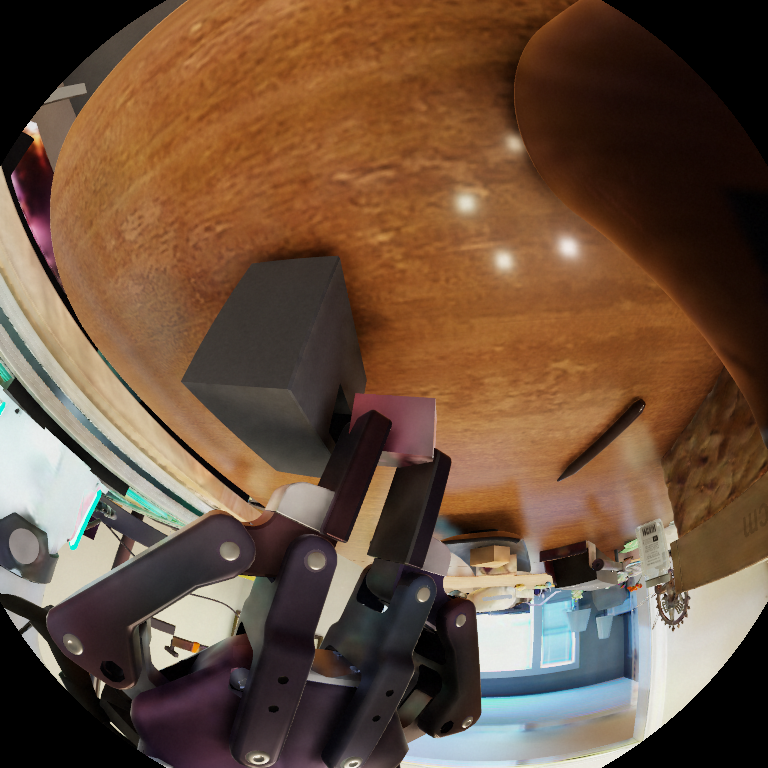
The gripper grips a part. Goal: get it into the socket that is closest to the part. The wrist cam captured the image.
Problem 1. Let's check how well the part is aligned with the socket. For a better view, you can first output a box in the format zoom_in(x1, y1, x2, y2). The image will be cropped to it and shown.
zoom_in(280, 330, 460, 510)
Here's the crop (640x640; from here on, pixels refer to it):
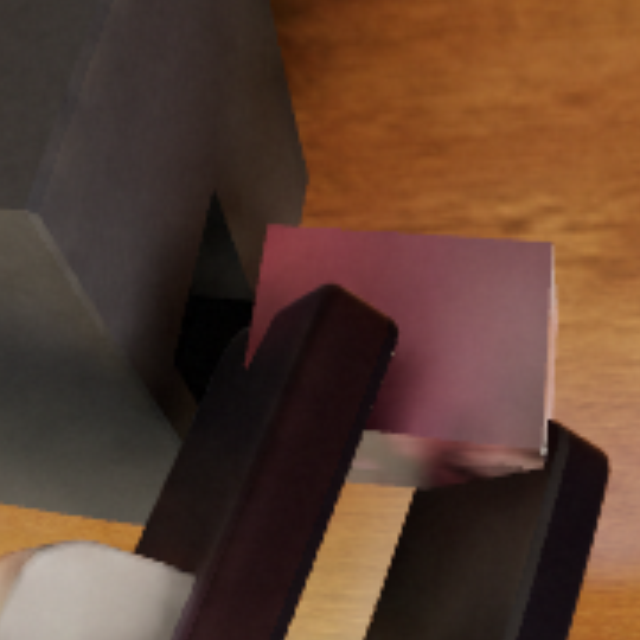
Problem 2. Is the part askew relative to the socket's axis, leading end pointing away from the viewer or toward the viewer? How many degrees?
Away, 1°
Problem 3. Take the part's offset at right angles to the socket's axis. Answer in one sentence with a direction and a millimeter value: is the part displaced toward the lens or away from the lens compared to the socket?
It is displaced 7.9 mm toward the lens.
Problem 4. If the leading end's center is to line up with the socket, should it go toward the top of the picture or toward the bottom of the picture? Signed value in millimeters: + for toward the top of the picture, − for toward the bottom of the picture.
2.8
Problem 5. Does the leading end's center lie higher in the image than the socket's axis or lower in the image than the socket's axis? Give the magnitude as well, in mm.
Lower, 2.8 mm
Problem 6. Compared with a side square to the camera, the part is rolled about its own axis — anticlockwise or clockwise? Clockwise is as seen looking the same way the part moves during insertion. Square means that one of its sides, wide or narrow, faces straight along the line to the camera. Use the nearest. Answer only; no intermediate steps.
Clockwise
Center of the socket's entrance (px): (219, 327)
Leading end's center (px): (278, 360)
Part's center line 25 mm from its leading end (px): (537, 376)
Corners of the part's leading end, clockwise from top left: (267, 224), (310, 318), (288, 477), (236, 414)
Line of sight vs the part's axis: 77°
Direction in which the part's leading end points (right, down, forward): [-0.99, -0.04, 0.16]
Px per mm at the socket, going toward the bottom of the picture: 9.4
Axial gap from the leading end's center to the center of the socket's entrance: 8.3 mm
